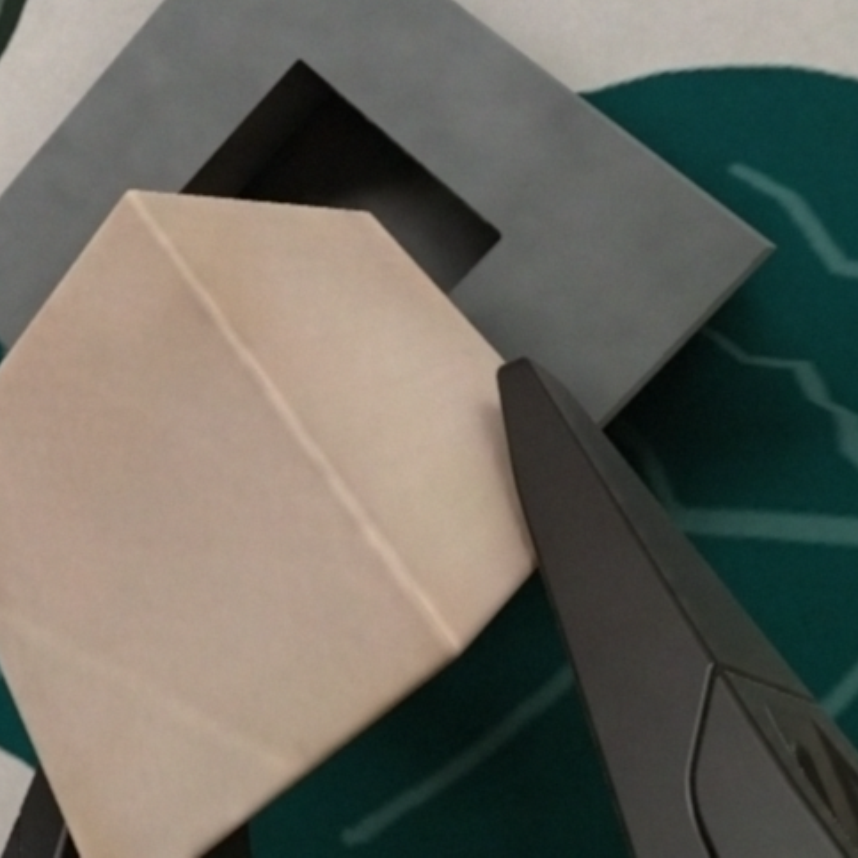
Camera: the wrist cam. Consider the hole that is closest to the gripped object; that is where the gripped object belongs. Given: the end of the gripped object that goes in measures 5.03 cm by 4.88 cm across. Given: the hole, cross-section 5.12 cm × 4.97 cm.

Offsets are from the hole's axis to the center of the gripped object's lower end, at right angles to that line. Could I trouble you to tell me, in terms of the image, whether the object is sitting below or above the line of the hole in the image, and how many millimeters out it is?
Below, 31 mm

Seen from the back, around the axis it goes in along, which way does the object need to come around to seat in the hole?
Counterclockwise

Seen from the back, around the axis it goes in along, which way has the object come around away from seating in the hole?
Clockwise

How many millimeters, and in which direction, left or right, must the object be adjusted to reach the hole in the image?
15 mm, left

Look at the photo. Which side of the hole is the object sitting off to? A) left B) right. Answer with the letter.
B

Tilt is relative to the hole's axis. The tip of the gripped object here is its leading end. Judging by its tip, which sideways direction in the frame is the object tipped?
Right

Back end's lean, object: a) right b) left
b

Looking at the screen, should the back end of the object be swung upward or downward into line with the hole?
upward
